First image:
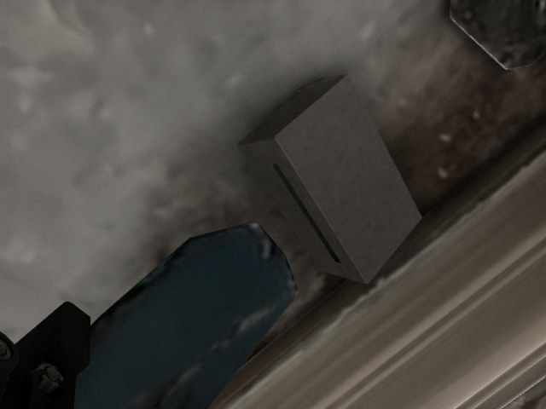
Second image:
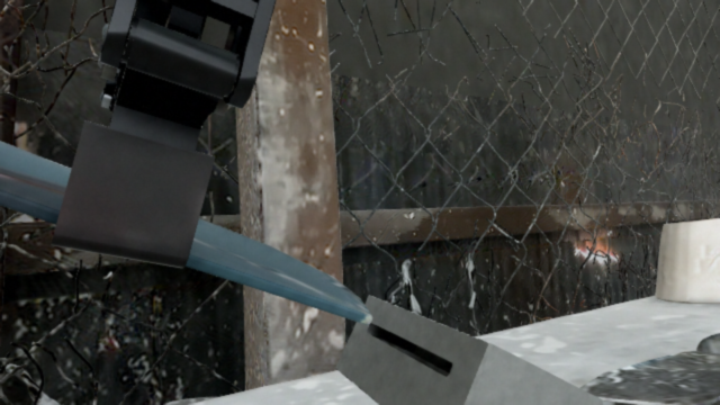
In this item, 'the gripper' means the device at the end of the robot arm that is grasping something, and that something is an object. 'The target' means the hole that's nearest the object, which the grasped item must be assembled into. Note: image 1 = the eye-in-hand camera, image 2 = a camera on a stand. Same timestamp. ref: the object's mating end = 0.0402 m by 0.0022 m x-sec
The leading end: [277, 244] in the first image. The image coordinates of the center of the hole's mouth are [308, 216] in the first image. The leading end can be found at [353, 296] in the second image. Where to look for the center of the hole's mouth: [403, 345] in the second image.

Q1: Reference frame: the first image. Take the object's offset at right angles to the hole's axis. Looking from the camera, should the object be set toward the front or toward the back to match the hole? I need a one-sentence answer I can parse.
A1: It should be set toward the back.

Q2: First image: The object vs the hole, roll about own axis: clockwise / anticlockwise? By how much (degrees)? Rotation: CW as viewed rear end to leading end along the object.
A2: clockwise, 9.5 degrees

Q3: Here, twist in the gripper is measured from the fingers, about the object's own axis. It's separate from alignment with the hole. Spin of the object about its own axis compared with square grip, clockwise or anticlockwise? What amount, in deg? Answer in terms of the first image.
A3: clockwise, 5.7 degrees

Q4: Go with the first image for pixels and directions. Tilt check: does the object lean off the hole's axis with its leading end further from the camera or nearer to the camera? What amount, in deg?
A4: nearer, 5.3 degrees
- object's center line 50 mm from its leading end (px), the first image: [140, 383]
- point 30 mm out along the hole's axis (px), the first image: [241, 283]
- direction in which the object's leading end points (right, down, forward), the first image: [0.69, -0.66, 0.30]
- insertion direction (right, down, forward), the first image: [0.67, -0.63, 0.38]
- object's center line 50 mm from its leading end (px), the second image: [148, 219]
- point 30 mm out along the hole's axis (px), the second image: [298, 297]
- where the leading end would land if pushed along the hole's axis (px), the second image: [405, 322]
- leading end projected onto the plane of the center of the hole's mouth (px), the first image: [313, 208]
